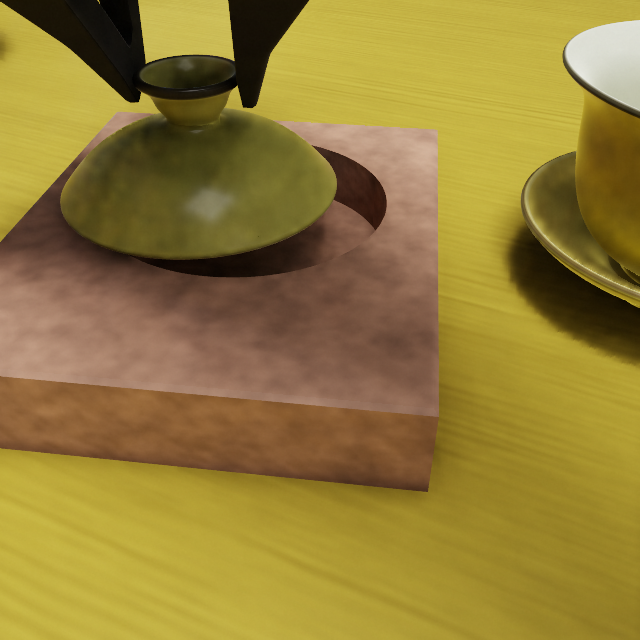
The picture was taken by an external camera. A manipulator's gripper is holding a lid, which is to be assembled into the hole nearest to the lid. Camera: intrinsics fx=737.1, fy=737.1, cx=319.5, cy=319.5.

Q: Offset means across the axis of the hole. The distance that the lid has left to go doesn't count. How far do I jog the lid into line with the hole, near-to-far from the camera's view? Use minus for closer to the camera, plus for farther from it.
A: -4.9 mm
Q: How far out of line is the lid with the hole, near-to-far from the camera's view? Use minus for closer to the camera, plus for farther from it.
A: +4.9 mm
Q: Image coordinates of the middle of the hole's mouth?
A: (244, 197)
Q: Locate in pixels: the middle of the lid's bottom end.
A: (201, 188)
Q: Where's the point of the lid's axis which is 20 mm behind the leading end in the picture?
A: (193, 120)
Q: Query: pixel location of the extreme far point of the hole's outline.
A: (236, 139)
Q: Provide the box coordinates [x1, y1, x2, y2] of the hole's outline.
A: [98, 139, 386, 276]
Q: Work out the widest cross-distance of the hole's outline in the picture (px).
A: 289
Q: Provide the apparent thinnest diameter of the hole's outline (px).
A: 137
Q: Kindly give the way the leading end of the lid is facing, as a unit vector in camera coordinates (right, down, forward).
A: [0.01, 0.80, 0.60]
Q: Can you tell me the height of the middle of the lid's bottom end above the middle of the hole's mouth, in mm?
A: 1.1
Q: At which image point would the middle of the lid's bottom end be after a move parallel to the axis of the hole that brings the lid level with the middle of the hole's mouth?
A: (202, 191)
